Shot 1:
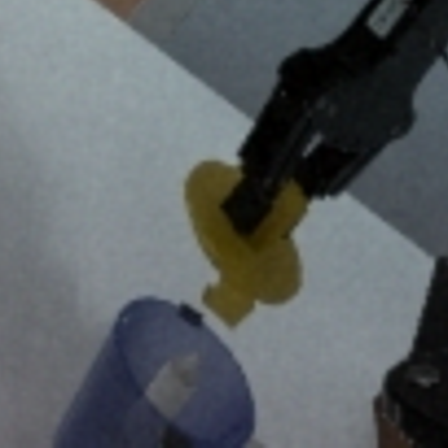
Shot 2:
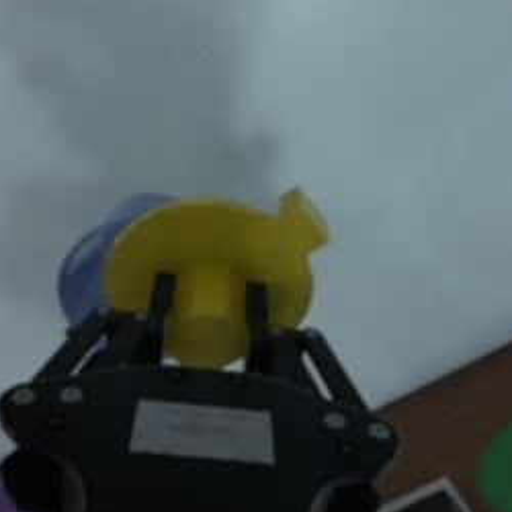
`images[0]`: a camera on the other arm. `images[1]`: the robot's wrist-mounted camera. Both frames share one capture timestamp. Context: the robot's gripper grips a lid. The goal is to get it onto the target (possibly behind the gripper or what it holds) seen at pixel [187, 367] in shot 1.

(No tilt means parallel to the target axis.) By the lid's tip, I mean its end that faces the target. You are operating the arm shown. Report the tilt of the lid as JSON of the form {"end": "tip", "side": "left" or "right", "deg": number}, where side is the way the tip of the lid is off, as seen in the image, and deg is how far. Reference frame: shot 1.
{"end": "tip", "side": "left", "deg": 9}

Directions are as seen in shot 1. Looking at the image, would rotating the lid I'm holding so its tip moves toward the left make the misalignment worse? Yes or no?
Yes

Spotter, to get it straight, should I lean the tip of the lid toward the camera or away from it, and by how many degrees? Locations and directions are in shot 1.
Toward the camera, 5°

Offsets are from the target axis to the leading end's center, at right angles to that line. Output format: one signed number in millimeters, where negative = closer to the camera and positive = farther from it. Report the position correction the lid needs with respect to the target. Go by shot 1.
-37.2

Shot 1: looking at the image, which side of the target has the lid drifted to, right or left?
left

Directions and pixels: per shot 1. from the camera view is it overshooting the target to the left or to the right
to the left

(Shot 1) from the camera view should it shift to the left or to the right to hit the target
to the right
